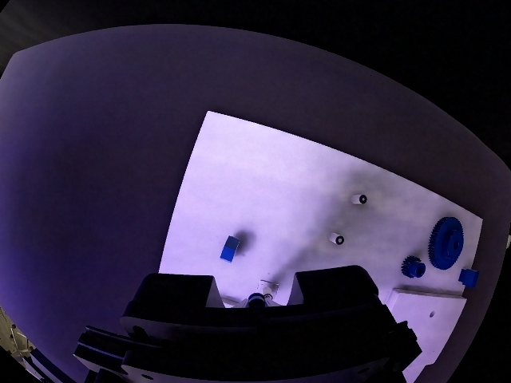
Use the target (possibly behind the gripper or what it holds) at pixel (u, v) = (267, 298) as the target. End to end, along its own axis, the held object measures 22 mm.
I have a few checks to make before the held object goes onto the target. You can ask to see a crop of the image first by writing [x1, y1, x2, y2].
[210, 250, 310, 350]
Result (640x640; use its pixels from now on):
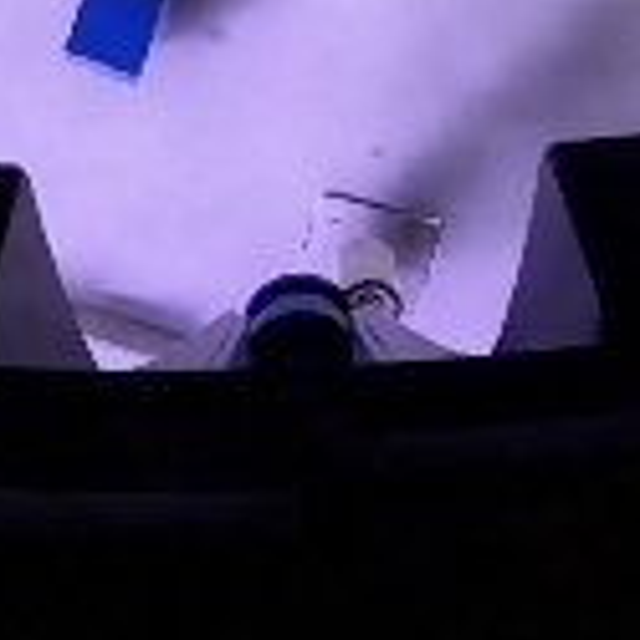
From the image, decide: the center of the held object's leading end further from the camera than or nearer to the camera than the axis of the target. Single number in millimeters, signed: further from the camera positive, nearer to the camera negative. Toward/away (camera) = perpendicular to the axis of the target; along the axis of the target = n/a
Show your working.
Leading end at (300, 325), target at (370, 309)
Gap along the axis ≈ 7.0 mm
Pushed straight on, it lands at (300, 302)
Its miss has a component of 11.3 px nearer to the camera
Scale that way ≈ 6.68 px/mm
Offset = 11.3 / 6.68 = 1.7 mm
So: -1.7
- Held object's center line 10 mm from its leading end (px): (302, 352)
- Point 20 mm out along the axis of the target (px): (378, 381)
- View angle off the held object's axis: 19 degrees
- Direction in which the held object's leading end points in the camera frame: [-0.02, 0.18, 0.98]
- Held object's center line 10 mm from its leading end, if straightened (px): (300, 361)
